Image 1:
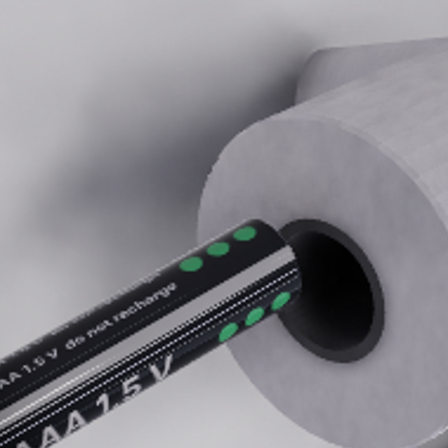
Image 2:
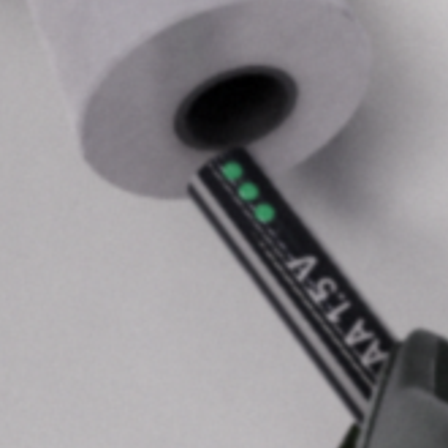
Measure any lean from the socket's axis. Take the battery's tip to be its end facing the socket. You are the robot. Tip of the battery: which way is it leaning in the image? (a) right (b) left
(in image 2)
b
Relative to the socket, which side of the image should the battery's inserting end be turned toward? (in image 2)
Right
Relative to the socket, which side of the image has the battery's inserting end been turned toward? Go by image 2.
Left
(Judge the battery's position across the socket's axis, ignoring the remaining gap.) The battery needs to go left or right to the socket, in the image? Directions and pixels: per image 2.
Right
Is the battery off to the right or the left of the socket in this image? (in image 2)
The left
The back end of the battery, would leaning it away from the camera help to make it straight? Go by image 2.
No
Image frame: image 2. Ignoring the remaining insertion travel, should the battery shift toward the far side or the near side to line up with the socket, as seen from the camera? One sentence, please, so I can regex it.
It should shift toward the near side.
